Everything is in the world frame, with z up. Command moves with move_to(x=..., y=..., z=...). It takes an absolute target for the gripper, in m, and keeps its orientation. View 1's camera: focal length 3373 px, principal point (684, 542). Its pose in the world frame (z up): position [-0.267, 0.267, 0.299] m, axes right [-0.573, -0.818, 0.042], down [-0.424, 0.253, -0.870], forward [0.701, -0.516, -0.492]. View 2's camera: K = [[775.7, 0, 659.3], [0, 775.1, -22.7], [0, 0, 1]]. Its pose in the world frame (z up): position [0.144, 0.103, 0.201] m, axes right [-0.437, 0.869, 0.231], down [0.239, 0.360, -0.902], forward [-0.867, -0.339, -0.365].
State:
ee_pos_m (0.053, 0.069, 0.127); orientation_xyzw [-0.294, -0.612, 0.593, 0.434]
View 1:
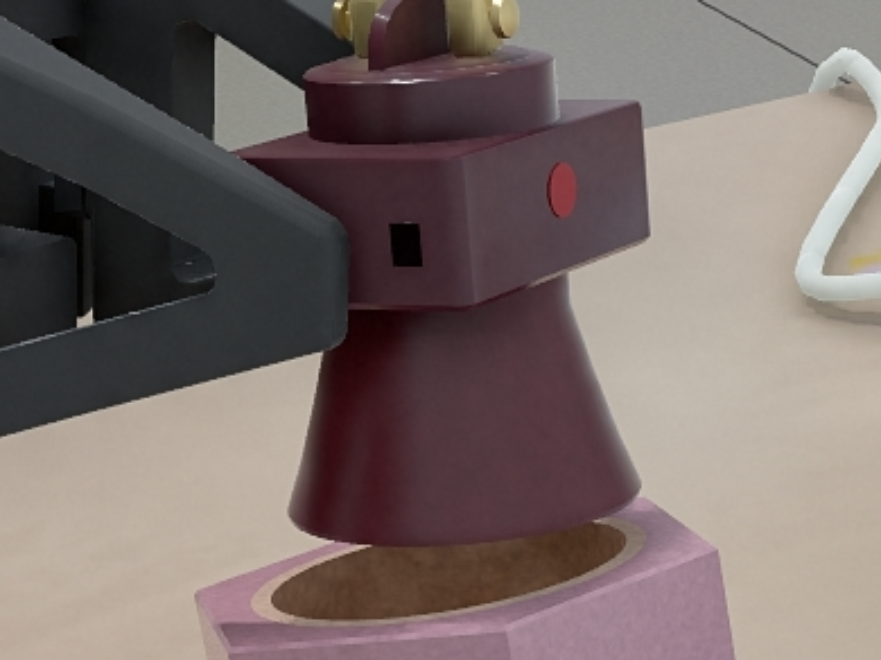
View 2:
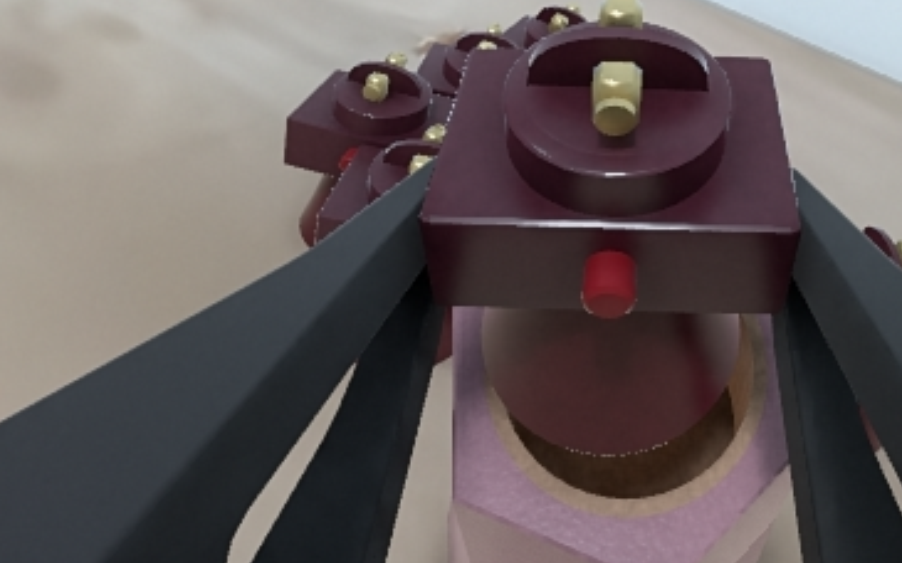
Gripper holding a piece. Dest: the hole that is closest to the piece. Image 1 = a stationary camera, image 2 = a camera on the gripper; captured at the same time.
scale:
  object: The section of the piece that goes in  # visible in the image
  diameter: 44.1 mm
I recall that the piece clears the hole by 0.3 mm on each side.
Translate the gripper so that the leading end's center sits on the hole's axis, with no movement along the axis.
move_to(x=0.053, y=0.073, z=0.127)

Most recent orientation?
[-0.294, -0.612, 0.593, 0.434]
